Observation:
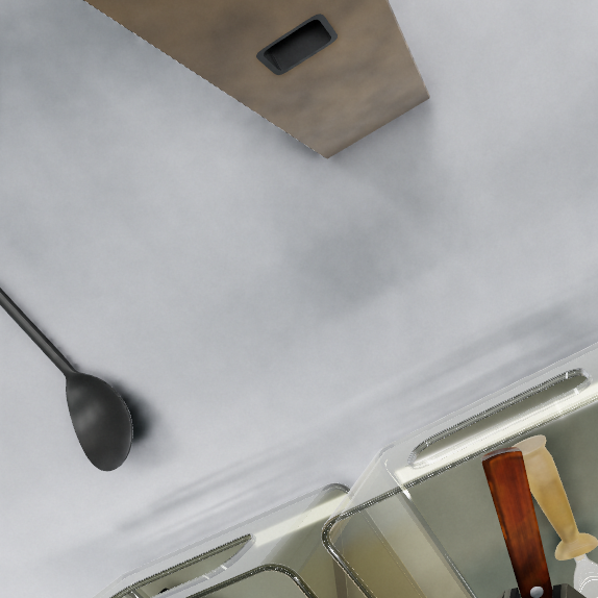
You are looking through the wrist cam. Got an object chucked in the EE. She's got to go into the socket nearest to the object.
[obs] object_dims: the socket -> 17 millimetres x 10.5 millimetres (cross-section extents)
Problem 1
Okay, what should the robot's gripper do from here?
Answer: Tilt the object's rear end 14° to the right and 8° further from the camera, pivoting on its leading end. Roll it 9° anticlockwise, as seen from its rear end. Move the object 4 mm to the right and 6 mm nearer to the camera. Then push it straight in.

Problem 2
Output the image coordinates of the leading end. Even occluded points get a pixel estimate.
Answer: [500, 451]

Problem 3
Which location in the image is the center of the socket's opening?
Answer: [298, 46]

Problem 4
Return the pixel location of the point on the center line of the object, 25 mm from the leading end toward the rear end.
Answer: [514, 509]

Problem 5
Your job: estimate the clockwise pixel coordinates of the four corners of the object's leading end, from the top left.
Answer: [480, 453], [518, 443], [521, 448], [480, 458]

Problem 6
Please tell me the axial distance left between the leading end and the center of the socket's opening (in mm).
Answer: 128

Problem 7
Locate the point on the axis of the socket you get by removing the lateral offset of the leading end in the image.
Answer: [511, 450]

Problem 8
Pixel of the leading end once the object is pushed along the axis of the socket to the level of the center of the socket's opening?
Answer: [291, 64]

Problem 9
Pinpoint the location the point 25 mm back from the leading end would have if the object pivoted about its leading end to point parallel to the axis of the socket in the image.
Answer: [526, 500]
